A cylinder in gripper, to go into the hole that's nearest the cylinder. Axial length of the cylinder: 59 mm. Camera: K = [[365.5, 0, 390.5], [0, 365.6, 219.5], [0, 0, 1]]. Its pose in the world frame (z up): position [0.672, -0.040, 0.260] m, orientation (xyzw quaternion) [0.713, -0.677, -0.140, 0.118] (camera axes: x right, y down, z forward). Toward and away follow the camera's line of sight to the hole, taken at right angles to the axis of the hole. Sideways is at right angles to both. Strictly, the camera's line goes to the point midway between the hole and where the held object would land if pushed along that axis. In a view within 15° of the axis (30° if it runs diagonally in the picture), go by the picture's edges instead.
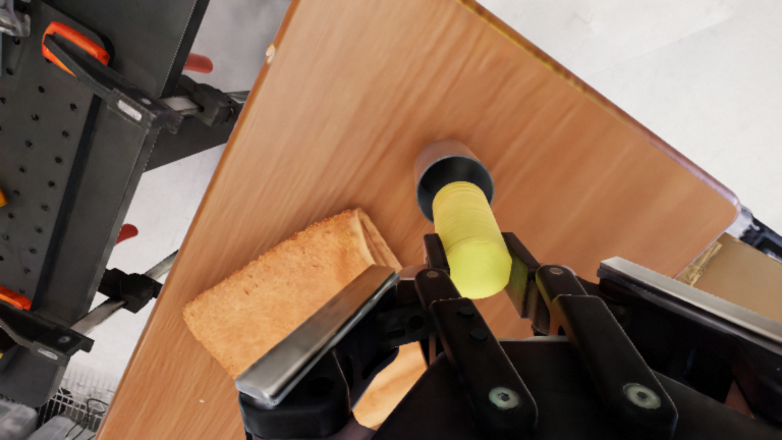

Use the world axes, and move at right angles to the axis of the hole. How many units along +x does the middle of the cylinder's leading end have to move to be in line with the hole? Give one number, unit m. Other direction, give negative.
0.0054

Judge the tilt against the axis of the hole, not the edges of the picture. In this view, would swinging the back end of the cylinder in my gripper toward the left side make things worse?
Yes

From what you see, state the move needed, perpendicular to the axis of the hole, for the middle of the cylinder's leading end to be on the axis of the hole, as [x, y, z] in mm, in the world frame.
[5.4, 2.4, 0.0]

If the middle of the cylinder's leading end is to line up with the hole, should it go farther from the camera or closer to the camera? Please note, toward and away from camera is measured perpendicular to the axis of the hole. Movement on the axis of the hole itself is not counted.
closer

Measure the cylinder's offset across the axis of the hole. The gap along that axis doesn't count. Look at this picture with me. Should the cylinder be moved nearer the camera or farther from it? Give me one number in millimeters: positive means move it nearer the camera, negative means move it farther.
+5.9 mm

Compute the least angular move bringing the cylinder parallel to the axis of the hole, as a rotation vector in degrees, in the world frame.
[0, 9, 0]

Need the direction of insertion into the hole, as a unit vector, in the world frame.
[0.00, 0.00, -1.00]

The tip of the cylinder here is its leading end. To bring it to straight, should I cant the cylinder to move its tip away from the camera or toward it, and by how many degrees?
Tip away from the camera, 8°
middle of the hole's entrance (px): (454, 193)
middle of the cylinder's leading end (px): (459, 205)
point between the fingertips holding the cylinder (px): (467, 252)
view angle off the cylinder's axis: 28°
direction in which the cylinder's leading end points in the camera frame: [0.04, -0.49, 0.87]
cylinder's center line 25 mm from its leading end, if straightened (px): (466, 222)
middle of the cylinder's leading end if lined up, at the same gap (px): (456, 196)
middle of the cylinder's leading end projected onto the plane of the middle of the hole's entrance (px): (458, 202)
